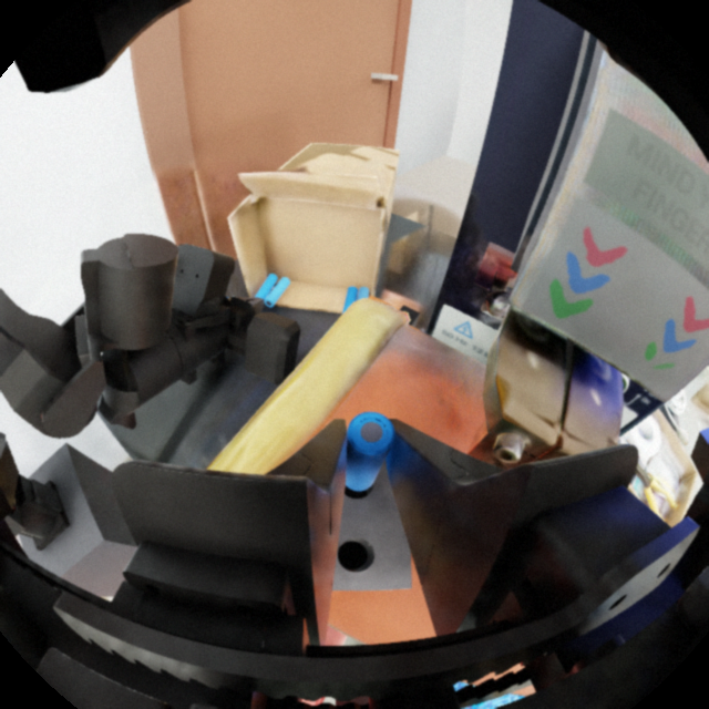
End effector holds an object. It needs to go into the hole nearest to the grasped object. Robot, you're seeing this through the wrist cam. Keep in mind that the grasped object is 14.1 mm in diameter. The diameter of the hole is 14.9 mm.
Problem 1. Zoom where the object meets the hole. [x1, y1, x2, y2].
[300, 400, 420, 520]
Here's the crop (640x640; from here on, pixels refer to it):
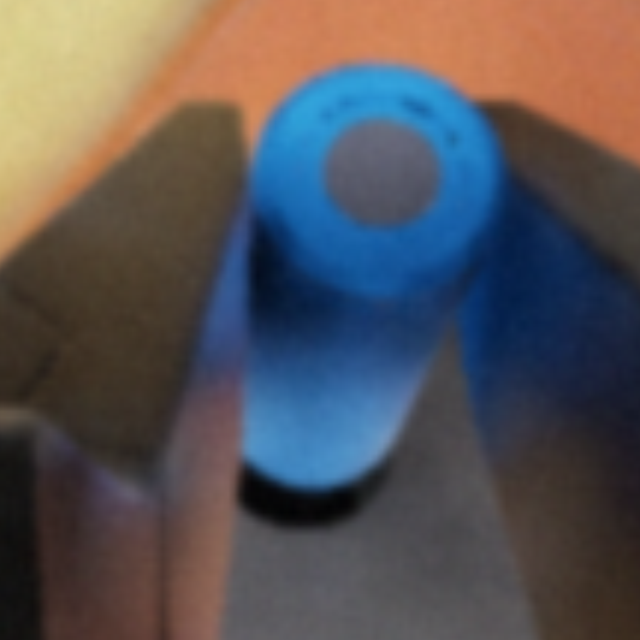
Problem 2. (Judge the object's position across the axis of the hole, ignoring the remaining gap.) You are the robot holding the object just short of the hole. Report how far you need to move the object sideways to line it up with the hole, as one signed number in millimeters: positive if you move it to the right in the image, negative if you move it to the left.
-1 mm
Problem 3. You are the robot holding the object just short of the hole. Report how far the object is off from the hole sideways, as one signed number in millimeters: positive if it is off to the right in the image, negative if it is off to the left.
+1 mm
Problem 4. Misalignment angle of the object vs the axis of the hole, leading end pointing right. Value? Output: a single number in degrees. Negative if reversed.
0
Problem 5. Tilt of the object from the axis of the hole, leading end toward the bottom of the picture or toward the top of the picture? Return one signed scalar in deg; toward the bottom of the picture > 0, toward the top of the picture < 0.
0
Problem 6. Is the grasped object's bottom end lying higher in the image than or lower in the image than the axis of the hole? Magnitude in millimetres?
Higher, 3 mm
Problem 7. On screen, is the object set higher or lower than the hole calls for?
higher
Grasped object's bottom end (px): (311, 407)
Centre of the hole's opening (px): (301, 440)
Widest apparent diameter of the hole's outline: 186 px
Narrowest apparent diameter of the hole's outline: 174 px
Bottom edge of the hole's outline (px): (301, 529)
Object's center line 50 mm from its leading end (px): (382, 170)
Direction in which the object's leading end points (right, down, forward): [-0.06, 0.61, 0.79]
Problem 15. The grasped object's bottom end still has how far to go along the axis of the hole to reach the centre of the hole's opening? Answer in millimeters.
Unclear when looking along the axis: roughly 0 to 3 mm. A side view would settle it.
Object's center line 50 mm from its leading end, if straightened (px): (377, 171)
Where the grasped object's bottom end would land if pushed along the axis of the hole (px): (311, 408)
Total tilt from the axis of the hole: 0 degrees
